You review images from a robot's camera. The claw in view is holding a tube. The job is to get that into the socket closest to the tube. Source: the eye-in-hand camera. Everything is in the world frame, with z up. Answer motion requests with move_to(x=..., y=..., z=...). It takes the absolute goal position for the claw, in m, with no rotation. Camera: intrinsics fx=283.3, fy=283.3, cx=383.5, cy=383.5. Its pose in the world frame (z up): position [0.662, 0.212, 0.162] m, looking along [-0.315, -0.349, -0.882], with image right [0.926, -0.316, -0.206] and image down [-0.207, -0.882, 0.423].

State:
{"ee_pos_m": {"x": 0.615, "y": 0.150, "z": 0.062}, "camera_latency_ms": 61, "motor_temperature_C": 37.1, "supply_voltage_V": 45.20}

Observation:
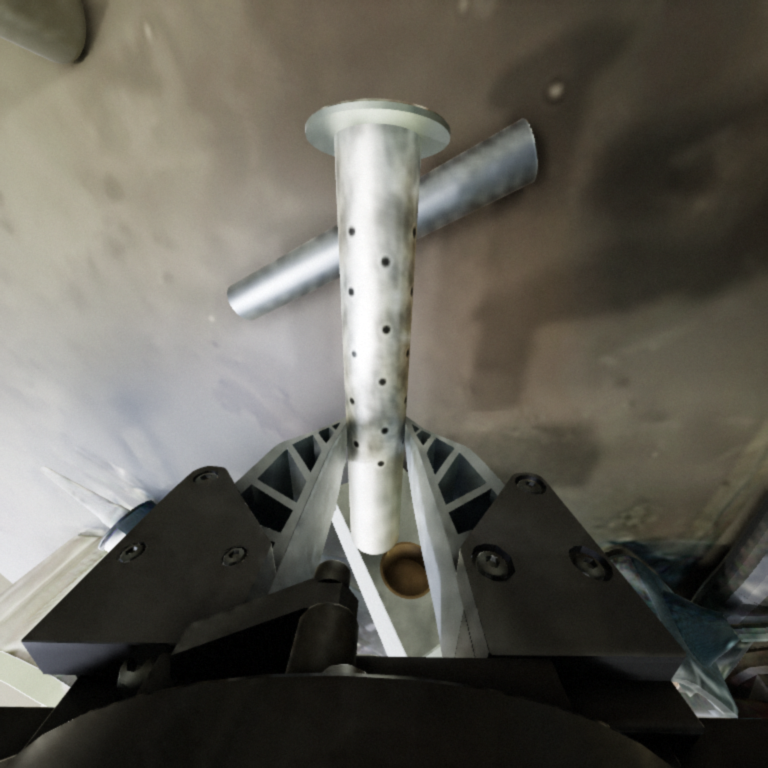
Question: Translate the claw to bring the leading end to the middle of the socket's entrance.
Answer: move_to(x=0.624, y=0.124, z=0.062)
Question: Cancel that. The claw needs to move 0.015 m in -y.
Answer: move_to(x=0.615, y=0.135, z=0.062)
